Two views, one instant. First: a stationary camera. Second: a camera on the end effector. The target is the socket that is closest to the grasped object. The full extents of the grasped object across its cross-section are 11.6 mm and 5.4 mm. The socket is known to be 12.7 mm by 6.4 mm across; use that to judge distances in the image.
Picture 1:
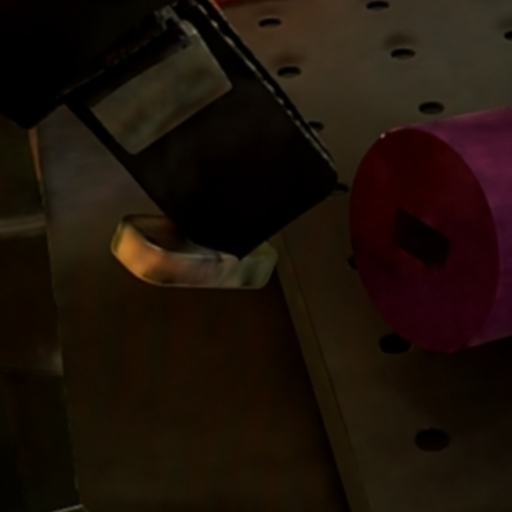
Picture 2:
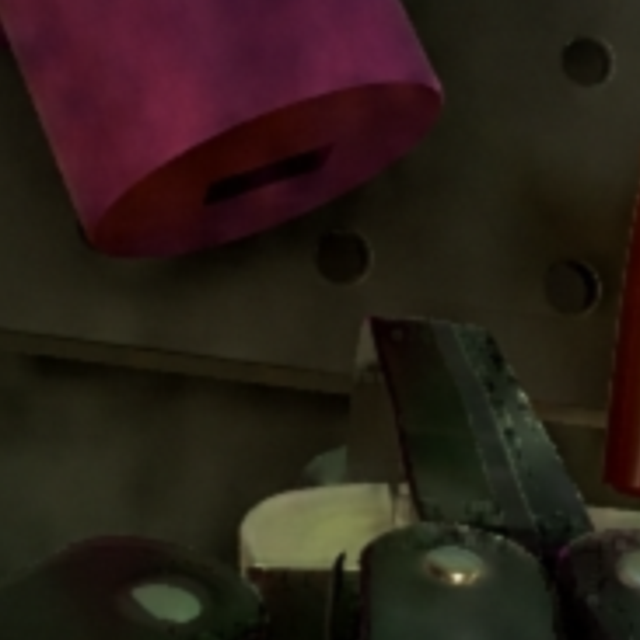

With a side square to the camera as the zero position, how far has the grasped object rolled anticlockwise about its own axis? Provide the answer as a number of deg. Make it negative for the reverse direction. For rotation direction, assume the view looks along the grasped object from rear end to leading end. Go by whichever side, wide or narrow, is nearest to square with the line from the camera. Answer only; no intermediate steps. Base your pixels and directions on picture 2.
-25
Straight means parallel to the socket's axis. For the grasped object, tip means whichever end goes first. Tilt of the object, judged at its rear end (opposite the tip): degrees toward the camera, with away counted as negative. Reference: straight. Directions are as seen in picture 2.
14°
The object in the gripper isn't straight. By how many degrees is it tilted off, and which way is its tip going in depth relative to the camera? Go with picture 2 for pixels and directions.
14°, tip away from the camera
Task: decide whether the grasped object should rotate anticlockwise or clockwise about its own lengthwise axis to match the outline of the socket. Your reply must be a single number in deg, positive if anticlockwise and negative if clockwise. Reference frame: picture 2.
7
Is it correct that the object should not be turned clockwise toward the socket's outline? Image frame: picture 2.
Yes
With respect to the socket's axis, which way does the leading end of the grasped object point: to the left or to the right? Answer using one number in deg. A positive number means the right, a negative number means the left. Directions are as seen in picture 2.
-9
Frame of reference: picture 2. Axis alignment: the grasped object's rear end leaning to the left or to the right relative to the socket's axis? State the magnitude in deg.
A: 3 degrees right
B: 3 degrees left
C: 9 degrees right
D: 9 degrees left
C
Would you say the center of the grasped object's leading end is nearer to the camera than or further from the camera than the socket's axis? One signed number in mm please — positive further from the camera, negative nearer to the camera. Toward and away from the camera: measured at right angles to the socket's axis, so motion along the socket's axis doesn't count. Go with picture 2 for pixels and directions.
-2
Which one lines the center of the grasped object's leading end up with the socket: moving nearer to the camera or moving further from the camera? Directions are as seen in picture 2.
Further
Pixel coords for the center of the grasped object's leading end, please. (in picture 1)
(258, 254)
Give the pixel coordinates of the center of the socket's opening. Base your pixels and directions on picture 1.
(420, 240)
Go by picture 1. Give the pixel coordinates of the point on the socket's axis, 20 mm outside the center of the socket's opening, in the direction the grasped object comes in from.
(317, 265)
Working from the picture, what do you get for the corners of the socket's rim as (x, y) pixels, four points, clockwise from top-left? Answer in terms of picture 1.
(396, 205), (450, 239), (443, 276), (391, 241)
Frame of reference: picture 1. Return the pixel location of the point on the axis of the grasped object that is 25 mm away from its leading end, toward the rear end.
(132, 248)
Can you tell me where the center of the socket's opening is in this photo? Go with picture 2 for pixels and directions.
(268, 174)
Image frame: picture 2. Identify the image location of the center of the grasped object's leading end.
(333, 461)
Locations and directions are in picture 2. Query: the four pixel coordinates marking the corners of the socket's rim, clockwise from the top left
(210, 182), (336, 141), (324, 167), (201, 207)
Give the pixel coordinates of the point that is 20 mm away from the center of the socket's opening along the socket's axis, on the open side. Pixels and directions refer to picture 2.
(353, 370)
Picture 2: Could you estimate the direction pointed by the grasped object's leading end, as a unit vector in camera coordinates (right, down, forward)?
[-0.44, -0.70, 0.57]
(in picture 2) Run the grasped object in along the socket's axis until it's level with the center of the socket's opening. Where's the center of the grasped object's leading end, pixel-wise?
(217, 188)
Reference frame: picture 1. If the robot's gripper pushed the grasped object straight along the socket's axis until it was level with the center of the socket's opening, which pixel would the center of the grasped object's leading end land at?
(399, 222)
